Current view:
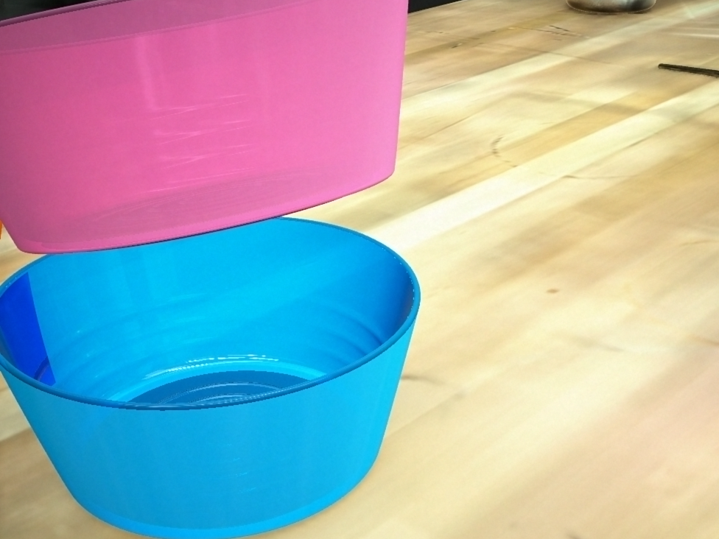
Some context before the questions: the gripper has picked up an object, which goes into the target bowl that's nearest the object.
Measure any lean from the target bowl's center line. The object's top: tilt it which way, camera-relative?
Toward the camera.
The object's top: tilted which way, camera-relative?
Away from the camera.
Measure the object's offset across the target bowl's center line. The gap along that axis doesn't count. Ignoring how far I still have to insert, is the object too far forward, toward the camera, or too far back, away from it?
It's too far forward.
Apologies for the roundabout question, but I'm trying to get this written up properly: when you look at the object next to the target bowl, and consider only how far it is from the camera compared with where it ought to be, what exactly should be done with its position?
Move it farther from the camera
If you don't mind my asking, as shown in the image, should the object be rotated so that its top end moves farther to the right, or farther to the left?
Its top end should move 7° farther to the right.
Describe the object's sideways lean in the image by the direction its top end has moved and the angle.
Left, 7°
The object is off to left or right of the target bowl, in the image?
Right
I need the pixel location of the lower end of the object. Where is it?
(212,211)
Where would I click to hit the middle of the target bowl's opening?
(206,294)
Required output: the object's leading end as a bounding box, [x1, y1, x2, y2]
[22, 171, 394, 259]
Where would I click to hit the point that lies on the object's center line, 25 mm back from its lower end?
(190,112)
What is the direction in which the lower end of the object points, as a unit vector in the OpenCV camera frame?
[0.19, 0.96, 0.19]
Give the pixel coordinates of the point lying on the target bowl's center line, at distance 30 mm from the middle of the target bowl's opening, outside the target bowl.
(195,193)
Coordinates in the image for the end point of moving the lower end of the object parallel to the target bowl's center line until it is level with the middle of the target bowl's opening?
(223,322)
